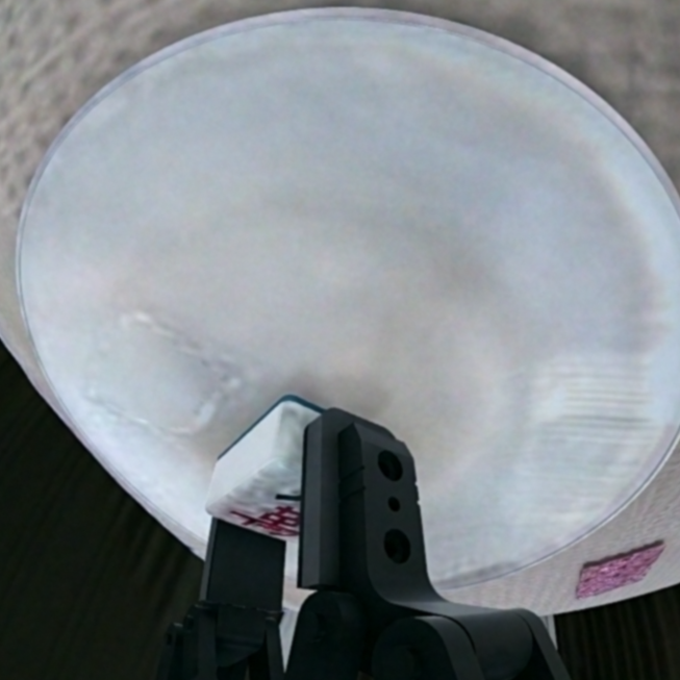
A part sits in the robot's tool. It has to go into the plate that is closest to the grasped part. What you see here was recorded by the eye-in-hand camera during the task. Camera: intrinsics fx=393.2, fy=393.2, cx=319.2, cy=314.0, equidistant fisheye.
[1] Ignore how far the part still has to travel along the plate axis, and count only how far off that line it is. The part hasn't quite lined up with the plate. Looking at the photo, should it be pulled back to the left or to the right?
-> It should be pulled back to the right.

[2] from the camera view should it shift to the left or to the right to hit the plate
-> to the right

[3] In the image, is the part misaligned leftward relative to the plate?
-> Yes

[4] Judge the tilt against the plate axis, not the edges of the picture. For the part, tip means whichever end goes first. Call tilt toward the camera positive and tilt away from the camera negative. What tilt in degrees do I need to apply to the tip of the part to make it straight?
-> -2°

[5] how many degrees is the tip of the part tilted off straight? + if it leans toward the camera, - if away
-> +2°

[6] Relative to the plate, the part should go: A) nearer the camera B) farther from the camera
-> A

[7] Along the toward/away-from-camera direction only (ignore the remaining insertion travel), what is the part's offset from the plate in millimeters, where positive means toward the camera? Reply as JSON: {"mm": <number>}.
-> {"mm": -1.3}

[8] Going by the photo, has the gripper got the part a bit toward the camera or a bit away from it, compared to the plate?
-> A bit away from the camera, 1.3 mm.

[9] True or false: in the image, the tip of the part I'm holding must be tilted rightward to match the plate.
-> True

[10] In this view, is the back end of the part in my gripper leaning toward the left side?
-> No
